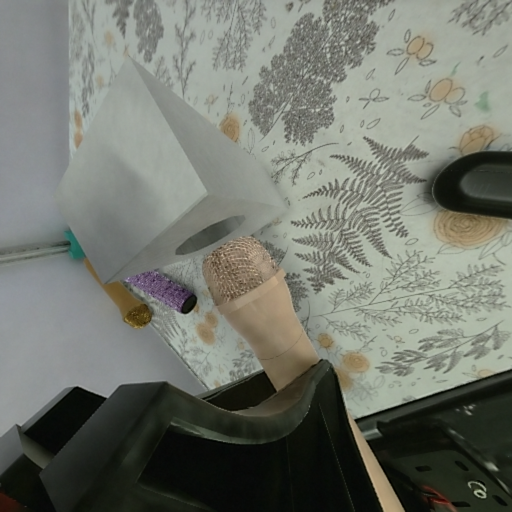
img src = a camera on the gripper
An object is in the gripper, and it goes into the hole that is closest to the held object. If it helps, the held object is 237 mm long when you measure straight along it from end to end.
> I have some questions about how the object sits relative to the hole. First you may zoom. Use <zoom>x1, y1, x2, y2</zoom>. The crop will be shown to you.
<zoom>110, 200, 390, 480</zoom>
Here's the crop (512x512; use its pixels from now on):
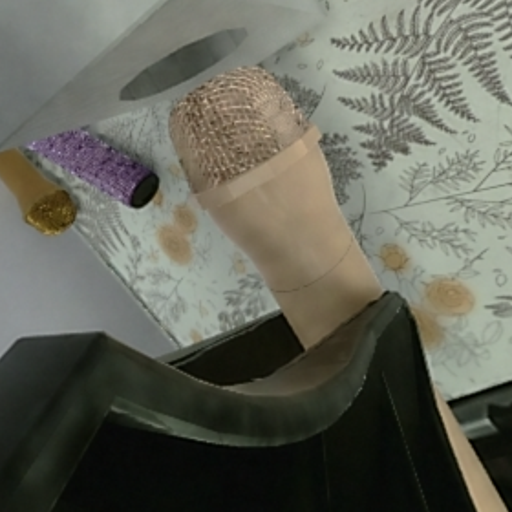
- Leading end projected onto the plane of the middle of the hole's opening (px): (195, 58)
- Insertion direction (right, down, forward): [-0.50, -0.87, 0.00]
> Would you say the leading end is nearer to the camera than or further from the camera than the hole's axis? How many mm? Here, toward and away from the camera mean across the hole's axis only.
Unclear from this view: probably between 10.0 mm nearer and 4.0 mm further. A closer look or another angle would help.
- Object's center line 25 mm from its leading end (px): (243, 141)
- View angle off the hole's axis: 78°
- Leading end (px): (208, 80)
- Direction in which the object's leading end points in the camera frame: [-0.50, -0.87, -0.01]
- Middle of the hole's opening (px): (187, 66)
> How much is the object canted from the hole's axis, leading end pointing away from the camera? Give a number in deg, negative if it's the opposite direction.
-1
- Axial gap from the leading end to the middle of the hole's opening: 9.0 mm
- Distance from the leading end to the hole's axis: 6.1 mm
